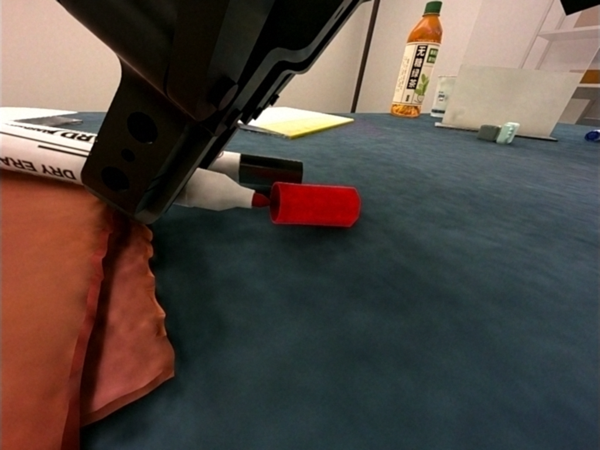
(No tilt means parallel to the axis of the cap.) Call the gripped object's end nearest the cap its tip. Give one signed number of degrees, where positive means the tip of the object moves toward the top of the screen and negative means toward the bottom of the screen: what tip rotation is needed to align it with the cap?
9

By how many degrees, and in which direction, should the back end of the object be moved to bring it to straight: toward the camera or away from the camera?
19°, toward the camera

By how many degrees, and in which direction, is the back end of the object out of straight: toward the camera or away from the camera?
19°, away from the camera

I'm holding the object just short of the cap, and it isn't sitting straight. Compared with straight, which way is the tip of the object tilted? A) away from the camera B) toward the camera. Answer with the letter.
B
